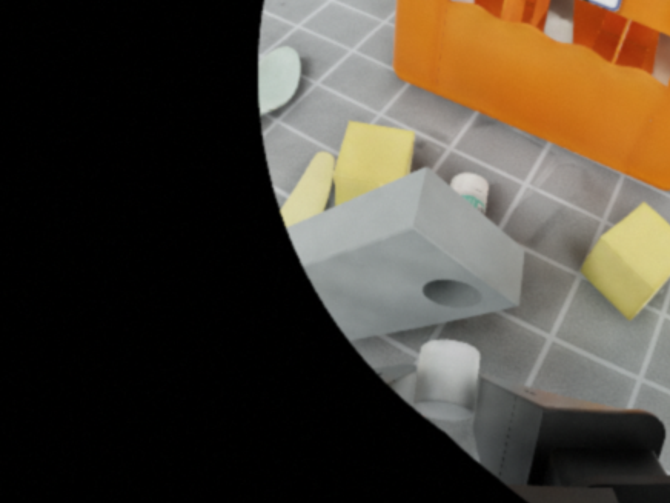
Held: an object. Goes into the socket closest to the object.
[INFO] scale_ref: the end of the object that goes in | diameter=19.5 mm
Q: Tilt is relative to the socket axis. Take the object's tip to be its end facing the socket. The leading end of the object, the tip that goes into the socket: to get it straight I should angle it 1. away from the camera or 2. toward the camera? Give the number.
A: 2
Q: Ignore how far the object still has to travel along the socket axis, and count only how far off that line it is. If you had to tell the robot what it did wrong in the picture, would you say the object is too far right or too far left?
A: I'd say it's too far right.
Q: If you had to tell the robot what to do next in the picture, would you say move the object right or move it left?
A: I'd say move it left.
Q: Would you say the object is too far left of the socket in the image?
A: No
